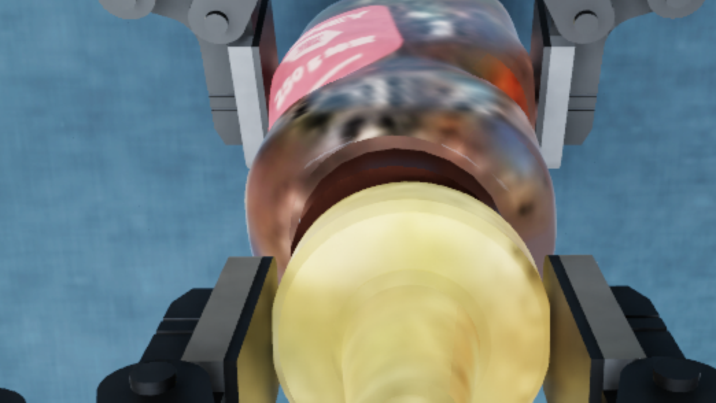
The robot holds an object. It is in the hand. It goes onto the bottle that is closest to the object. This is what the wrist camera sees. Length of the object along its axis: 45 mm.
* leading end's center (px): [411, 309]
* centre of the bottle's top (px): [399, 270]
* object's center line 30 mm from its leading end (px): [411, 378]
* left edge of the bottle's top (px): [288, 269]
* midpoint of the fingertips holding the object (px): [411, 329]
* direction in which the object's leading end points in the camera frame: [0.00, -0.15, 0.99]
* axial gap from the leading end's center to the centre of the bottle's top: 7.6 mm
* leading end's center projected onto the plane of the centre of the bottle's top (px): [411, 287]
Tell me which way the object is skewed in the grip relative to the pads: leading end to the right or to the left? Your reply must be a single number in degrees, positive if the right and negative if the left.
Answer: 1
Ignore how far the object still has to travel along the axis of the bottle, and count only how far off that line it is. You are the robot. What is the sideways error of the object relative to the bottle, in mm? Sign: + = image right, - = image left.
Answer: +2.0 mm
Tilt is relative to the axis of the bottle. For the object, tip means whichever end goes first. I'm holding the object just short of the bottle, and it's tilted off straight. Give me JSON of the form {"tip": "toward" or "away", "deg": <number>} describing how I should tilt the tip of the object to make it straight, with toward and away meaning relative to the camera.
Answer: {"tip": "toward", "deg": 11}
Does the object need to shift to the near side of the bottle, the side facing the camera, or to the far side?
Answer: near
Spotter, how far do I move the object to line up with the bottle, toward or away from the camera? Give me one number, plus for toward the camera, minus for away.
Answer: +3.2 mm
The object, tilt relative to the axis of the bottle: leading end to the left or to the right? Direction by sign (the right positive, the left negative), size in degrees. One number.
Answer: 0
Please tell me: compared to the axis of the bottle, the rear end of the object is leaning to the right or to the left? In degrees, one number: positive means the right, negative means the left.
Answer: 0
